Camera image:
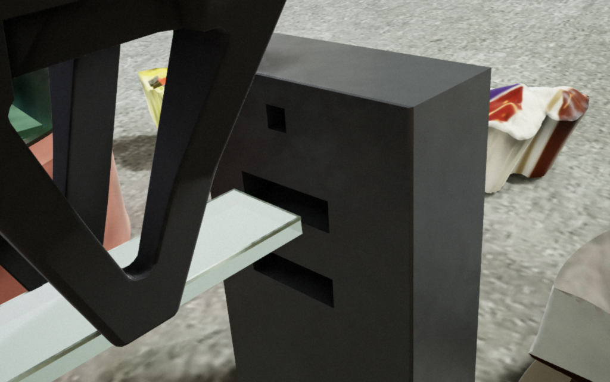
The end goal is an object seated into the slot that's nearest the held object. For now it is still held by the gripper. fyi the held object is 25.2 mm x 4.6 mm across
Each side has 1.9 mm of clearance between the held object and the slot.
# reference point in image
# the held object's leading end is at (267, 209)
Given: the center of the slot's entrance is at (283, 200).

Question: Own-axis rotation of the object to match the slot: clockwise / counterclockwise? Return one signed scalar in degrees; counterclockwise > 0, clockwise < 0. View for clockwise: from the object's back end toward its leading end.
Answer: -1
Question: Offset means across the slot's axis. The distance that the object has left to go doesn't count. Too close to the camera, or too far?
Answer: Too far.
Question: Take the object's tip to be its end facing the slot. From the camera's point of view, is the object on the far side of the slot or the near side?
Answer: The far side
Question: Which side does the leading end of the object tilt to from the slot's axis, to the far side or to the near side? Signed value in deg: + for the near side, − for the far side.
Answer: 4
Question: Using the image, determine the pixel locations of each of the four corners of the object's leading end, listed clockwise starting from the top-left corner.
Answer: (234, 188), (300, 216), (303, 233), (237, 204)
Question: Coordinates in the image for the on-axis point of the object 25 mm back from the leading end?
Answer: (184, 254)
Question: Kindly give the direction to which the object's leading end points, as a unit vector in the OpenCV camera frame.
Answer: [0.72, -0.39, 0.58]
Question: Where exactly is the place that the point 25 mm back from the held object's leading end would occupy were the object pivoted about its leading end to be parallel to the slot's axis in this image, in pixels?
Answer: (187, 253)
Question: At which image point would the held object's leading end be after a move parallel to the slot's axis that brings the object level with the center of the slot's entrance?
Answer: (271, 207)
